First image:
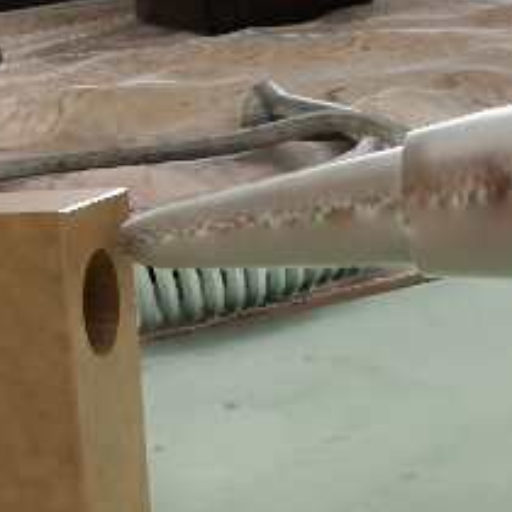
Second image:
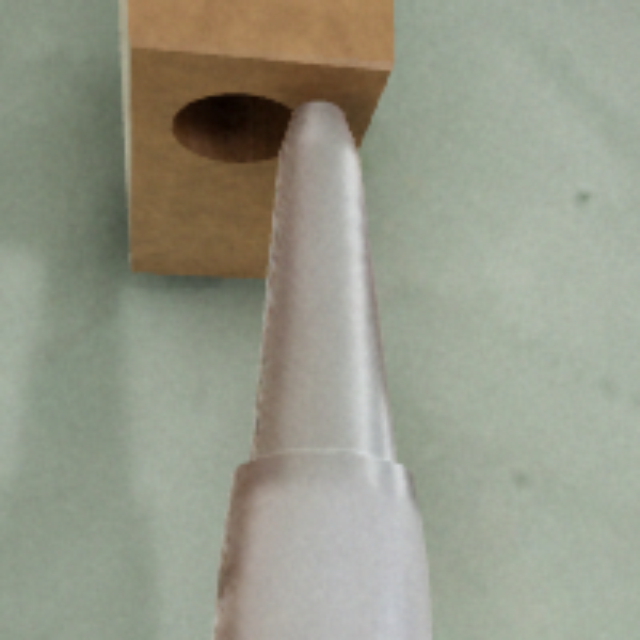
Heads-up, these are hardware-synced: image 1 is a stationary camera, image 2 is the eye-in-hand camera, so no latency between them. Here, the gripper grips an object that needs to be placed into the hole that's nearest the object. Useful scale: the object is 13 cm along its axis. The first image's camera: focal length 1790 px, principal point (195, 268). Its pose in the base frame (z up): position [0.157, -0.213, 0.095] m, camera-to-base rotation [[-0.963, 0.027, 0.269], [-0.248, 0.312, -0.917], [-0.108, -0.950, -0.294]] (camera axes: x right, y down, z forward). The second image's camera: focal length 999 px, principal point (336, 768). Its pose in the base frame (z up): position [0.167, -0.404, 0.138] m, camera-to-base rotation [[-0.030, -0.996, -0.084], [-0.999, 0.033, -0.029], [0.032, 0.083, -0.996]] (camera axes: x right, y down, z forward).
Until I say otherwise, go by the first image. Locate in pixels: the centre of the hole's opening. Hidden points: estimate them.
(101, 303)
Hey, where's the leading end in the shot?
(128, 242)
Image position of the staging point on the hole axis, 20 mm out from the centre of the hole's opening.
(269, 299)
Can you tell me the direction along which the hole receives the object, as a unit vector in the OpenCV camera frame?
[-0.96, 0.03, 0.27]
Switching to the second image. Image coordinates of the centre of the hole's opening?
(238, 130)
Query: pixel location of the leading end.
(318, 117)
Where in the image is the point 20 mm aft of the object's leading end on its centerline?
(319, 321)
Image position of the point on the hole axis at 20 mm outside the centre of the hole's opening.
(245, 333)
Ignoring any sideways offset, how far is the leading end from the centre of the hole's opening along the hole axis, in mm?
1.5 mm
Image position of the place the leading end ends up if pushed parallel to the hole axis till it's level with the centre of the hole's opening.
(317, 101)
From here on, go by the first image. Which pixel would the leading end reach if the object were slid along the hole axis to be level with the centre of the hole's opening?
(116, 242)
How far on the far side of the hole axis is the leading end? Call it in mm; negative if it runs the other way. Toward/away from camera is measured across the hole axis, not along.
6.1
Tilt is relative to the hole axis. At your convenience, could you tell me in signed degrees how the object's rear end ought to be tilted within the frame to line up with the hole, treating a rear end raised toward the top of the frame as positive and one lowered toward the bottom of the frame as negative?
-5.4°
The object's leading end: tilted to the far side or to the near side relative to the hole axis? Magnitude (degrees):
3.4 deg to the far side
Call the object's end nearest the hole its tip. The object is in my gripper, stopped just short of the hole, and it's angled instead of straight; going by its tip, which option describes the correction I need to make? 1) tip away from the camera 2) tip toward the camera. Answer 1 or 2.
2
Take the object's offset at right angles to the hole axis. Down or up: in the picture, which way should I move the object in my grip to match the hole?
down
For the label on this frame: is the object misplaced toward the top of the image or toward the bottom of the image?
Top
